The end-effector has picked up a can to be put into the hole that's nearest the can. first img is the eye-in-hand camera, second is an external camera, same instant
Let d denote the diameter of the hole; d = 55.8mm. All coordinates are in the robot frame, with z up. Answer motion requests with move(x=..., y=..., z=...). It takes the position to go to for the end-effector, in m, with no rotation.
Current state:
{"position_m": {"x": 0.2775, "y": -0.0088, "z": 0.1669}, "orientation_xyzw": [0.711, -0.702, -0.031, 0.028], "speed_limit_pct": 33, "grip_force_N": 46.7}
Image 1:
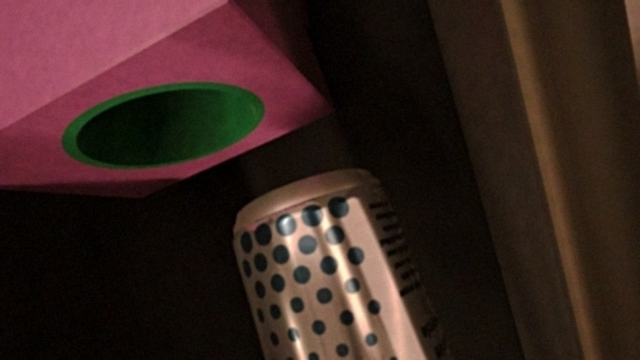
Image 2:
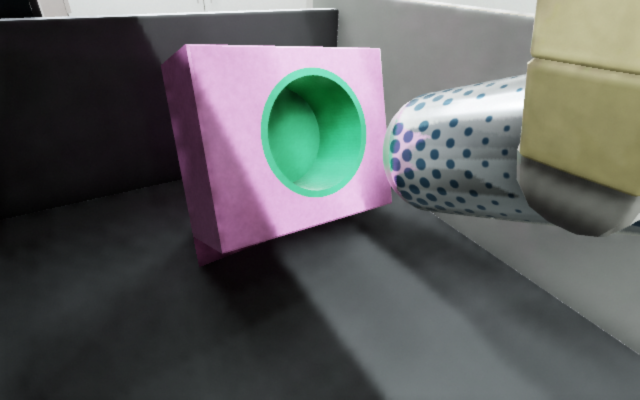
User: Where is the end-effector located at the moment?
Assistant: {"x": 0.2775, "y": -0.0088, "z": 0.1669}

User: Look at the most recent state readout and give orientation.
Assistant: [0.711, -0.702, -0.031, 0.028]
